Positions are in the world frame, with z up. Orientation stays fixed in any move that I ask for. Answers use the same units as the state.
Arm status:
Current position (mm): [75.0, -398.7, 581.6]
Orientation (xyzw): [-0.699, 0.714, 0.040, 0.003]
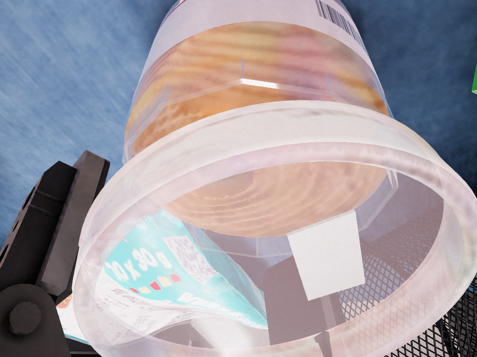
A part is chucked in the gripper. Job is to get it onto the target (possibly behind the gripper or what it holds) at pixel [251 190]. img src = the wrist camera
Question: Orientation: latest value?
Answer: [-0.699, 0.714, 0.040, 0.003]
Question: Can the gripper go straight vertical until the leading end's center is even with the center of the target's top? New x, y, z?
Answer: [75.0, -398.7, 557.1]
